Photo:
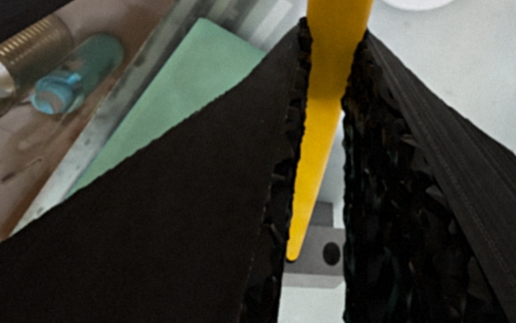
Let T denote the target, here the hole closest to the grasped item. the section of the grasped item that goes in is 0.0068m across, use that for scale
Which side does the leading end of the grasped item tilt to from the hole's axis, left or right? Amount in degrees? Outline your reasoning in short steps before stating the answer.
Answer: Leading end at [292, 251]
50 mm back along its center line: [299, 216]
If it were straight, that would be at [310, 222]
The difference has a component of 11.0 px left
At about 2.49 px/mm, that's 11.0 / 2.49 = 4.4 mm
Its tail end leans asin(4.4 / 50) = 5° that way, so its leading end points right
=> right, 5°
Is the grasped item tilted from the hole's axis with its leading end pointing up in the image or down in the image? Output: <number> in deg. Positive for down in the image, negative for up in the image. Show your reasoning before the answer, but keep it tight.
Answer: Leading end at [292, 251]
50 mm back along its center line: [299, 216]
If it were straight, that would be at [310, 222]
The difference has a component of 5.4 px up in the image
At about 3.05 px/mm, that's 5.4 / 3.05 = 1.8 mm
Its tail end leans asin(1.8 / 50) = 2° that way, so its leading end points down in the image
=> 2
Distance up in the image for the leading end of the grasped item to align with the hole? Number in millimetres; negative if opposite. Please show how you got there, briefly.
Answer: Leading end at [292, 251], hole at [290, 251]
Gap along the axis ≈ 12.4 mm
Pushed straight in, it lands at [288, 257]
Its miss has a component of 6.6 px down in the image
Scale that way ≈ 2.56 px/mm
Offset = 6.6 / 2.56 = 2.6 mm
=> 2.6
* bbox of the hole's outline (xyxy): [280, 239, 299, 263]
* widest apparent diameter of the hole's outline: 24 px
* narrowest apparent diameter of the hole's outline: 19 px
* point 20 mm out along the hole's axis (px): [295, 241]
